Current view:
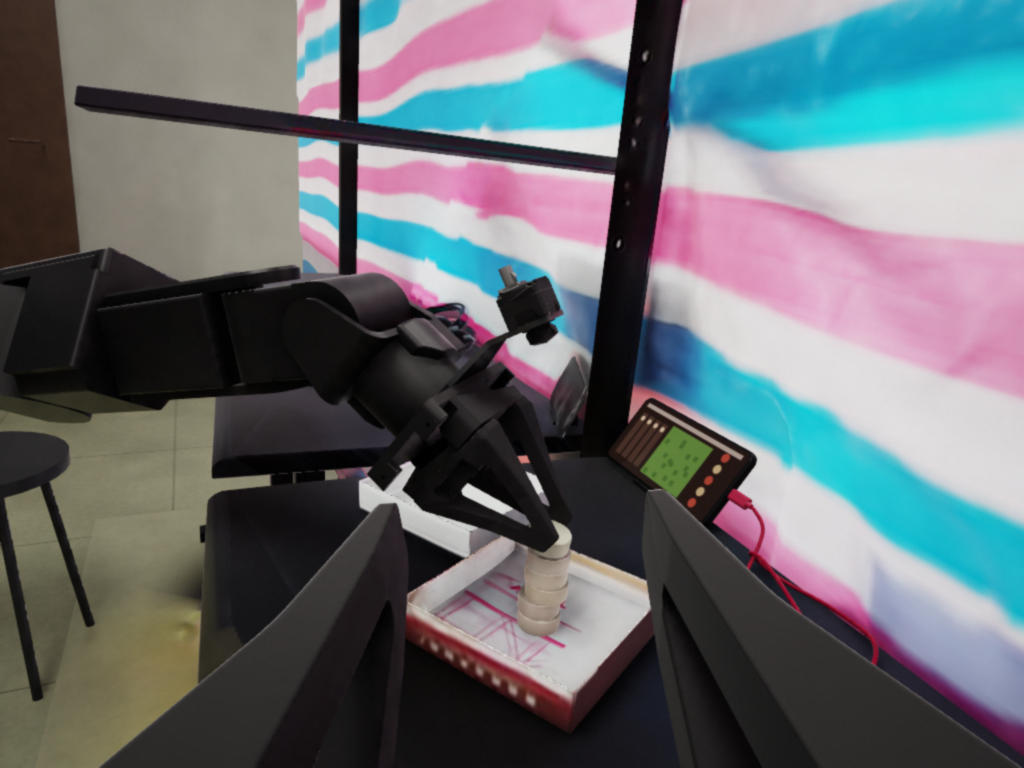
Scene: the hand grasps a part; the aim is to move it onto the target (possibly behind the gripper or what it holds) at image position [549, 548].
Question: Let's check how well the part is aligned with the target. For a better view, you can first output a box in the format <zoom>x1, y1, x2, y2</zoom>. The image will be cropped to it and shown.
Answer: <zoom>480, 510, 590, 620</zoom>
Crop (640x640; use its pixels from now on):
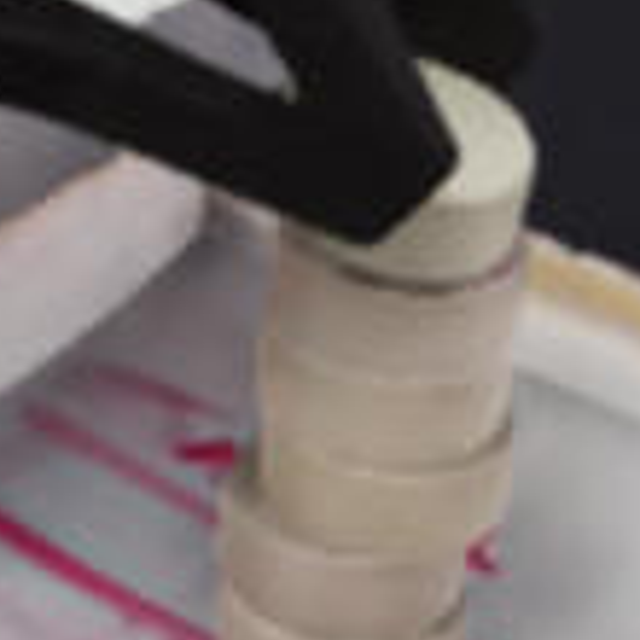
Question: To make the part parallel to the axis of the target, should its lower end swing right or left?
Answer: right
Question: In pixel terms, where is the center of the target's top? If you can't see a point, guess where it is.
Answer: (404, 226)
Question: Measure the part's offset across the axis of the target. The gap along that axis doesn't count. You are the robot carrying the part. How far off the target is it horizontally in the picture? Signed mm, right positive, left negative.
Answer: -2.0 mm
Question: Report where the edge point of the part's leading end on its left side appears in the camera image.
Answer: (261, 173)
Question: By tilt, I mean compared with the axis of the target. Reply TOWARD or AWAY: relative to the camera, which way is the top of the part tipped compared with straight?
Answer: TOWARD
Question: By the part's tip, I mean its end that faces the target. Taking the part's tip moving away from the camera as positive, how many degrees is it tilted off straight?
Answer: 3°
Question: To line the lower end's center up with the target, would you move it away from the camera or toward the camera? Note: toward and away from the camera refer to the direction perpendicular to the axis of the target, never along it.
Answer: away
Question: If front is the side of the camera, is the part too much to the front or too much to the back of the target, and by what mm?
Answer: Too much to the front, 6.9 mm.
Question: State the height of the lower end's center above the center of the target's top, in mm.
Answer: 6.0 mm
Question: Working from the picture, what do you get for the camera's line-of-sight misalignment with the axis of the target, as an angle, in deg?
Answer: 60 degrees
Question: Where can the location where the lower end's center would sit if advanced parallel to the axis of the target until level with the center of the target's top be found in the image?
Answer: (380, 258)
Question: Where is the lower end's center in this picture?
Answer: (386, 206)
